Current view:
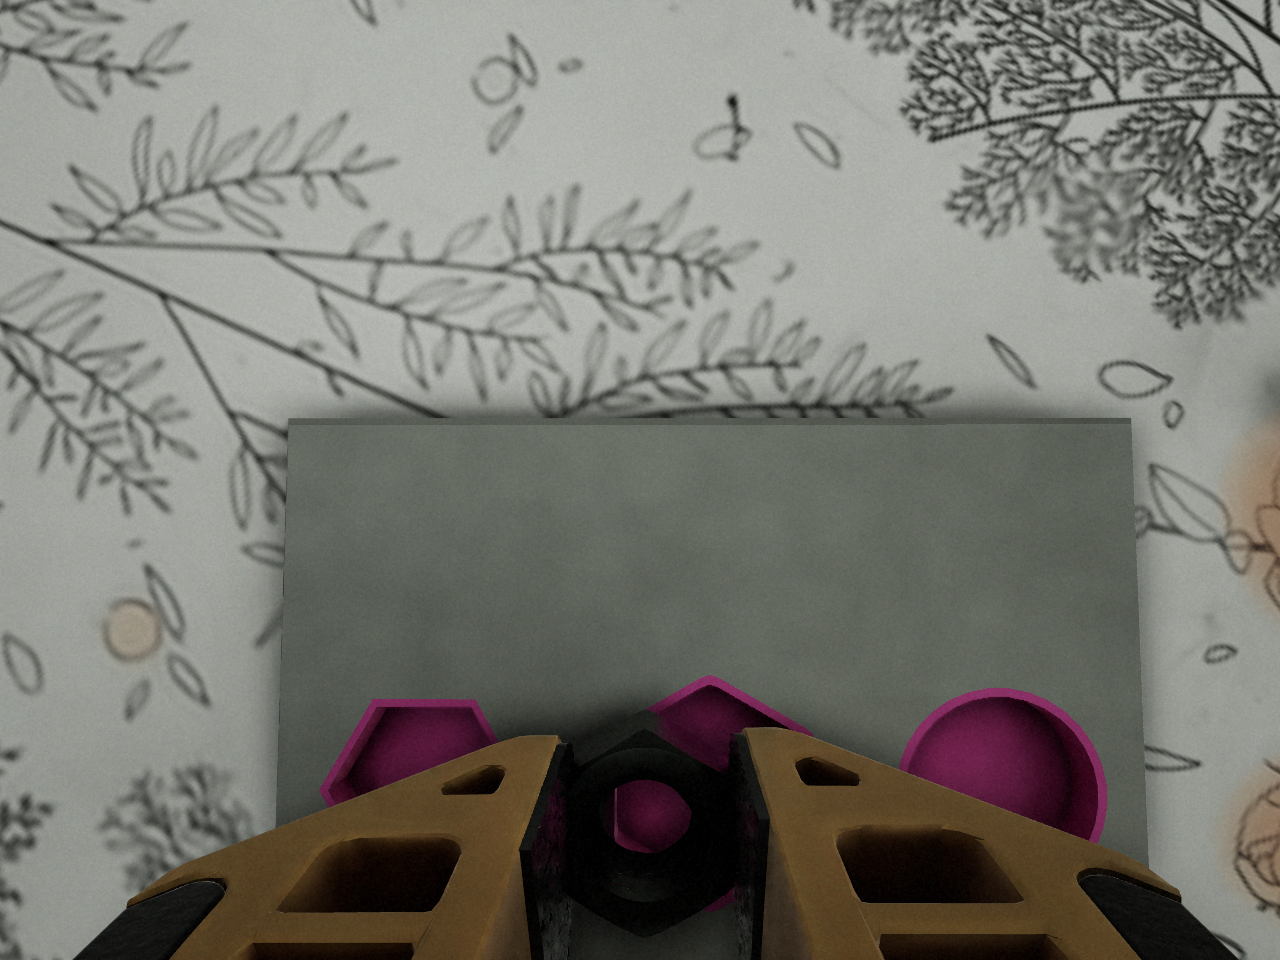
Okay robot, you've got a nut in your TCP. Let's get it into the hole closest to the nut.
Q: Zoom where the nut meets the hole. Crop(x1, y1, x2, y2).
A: crop(430, 450, 940, 960)
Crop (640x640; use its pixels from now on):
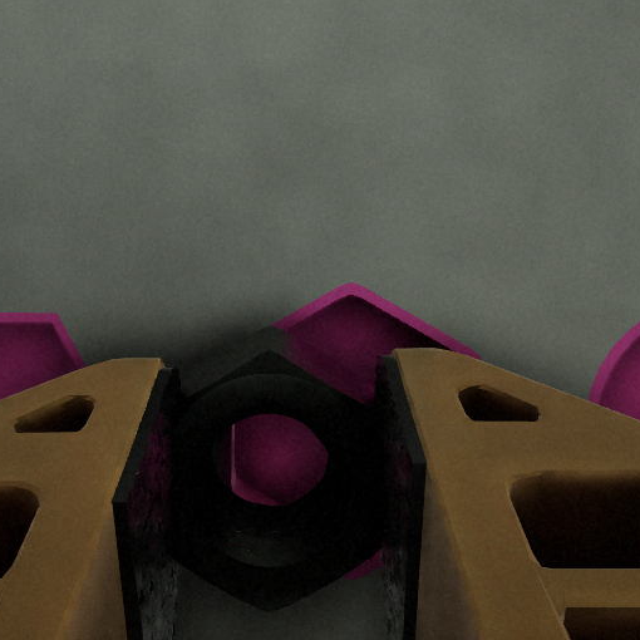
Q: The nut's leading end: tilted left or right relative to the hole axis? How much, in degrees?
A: 0°
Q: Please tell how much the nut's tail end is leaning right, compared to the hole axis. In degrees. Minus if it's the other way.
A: 0
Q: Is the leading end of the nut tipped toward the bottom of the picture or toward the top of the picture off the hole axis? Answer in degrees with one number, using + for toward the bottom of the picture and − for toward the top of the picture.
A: -3
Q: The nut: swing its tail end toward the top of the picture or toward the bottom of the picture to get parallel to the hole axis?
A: up
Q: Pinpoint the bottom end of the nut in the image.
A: x=270, y=441
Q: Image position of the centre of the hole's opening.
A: x=351, y=429
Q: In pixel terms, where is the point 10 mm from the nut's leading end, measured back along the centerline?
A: x=269, y=483
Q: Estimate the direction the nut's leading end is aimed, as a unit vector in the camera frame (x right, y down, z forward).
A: [0.02, 0.03, 1.00]
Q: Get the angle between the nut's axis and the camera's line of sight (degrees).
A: 17°
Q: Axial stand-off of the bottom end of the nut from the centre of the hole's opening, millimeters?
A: Unclear from nearly end-on: roughly 0 to 10 mm. A look from the side would help.
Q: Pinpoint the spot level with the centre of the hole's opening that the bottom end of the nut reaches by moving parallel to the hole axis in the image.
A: x=271, y=431
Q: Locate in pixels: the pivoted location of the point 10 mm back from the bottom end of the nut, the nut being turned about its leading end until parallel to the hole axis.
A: x=269, y=476
